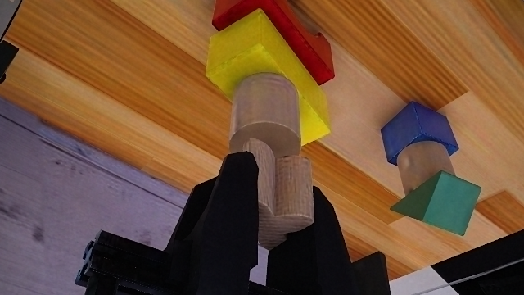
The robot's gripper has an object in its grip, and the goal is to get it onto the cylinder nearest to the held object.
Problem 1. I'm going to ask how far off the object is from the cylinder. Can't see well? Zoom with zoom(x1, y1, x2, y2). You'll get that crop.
zoom(170, 80, 360, 270)
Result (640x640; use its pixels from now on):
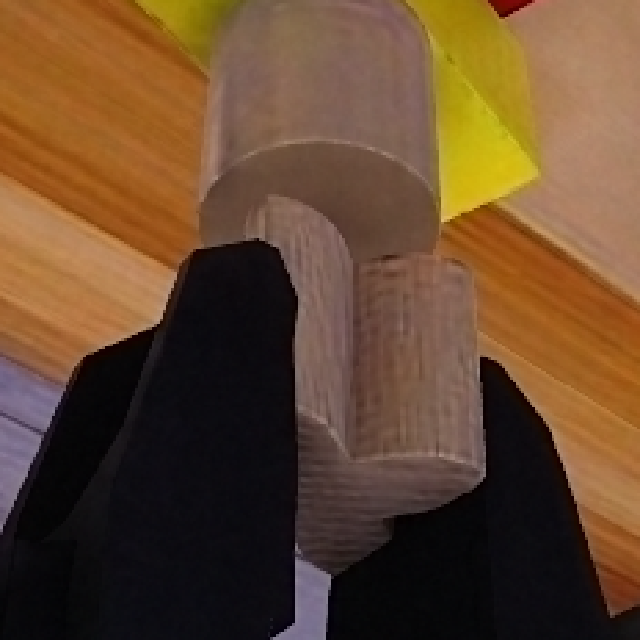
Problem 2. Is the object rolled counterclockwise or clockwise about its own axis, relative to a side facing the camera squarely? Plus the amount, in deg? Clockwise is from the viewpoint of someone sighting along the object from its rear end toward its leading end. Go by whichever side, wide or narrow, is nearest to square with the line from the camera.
24° clockwise
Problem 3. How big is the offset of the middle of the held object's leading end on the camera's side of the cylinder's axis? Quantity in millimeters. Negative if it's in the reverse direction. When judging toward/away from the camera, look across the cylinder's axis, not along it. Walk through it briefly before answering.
Leading end at [322, 299], cylinder at [318, 229]
Gap along the axis ≈ 15.3 mm
Pushed straight on, it lands at [324, 195]
Its miss has a component of 34.1 px towards the camera
Scale that way ≈ 5.98 px/mm
Offset = 34.1 / 5.98 = 5.7 mm
Final answer: +5.7
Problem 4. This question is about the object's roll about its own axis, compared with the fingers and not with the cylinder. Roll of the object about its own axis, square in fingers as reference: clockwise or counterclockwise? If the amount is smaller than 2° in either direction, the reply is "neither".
counterclockwise
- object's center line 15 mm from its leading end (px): [319, 416]
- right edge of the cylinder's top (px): [443, 231]
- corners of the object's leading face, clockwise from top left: [263, 188], [486, 264], [373, 394], [169, 332]
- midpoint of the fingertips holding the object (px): [316, 367]
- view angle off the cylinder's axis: 48°
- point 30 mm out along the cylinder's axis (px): [315, 445]
